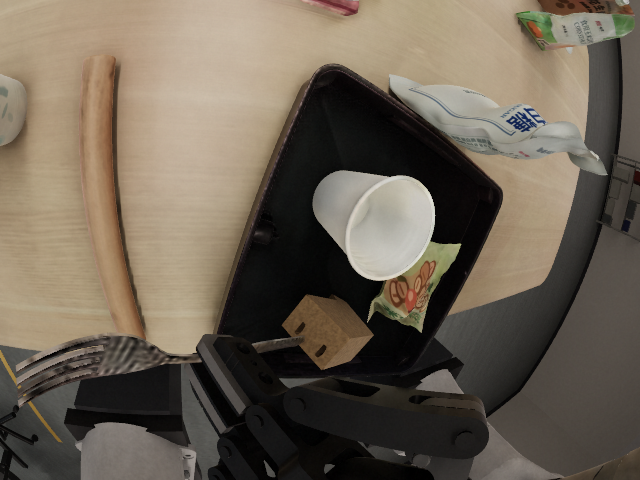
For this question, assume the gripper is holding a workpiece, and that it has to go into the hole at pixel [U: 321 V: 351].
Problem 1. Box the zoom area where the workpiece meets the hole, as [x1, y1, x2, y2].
[260, 280, 360, 380]
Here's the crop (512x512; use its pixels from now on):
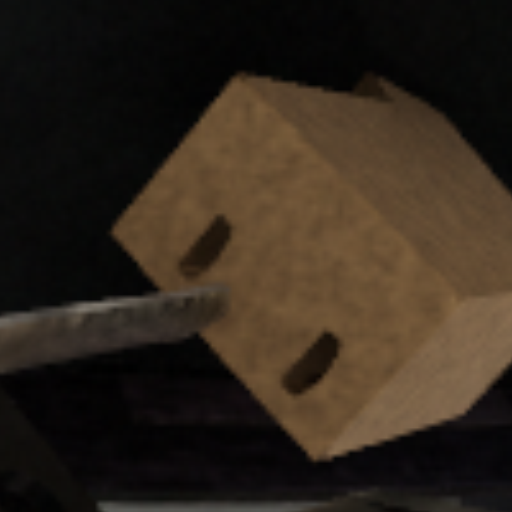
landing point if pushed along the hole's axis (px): (293, 303)
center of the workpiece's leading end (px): (221, 309)
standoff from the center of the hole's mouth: 21.3 mm
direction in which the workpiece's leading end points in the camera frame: [0.41, 0.22, 0.88]

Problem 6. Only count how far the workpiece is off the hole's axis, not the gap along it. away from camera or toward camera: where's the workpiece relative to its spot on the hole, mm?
away from camera, 1.8 mm

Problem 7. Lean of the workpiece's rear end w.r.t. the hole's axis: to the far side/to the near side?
near side

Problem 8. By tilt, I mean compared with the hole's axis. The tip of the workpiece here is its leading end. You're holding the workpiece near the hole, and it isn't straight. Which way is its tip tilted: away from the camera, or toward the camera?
away

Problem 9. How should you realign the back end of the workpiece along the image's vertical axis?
Tilt it up

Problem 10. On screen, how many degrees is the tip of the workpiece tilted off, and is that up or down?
3°, up
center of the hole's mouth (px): (313, 366)
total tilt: 4°
